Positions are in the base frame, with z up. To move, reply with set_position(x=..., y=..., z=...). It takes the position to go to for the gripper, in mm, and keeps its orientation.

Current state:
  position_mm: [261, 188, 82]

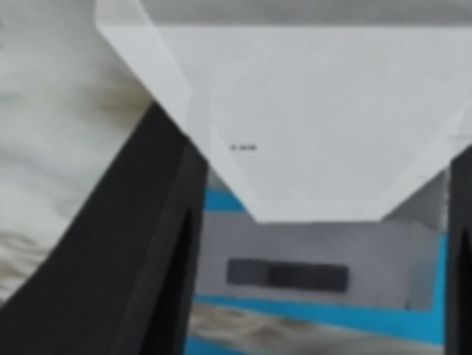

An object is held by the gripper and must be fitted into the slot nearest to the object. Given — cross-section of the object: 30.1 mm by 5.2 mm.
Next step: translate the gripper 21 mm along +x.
set_position(x=282, y=188, z=82)
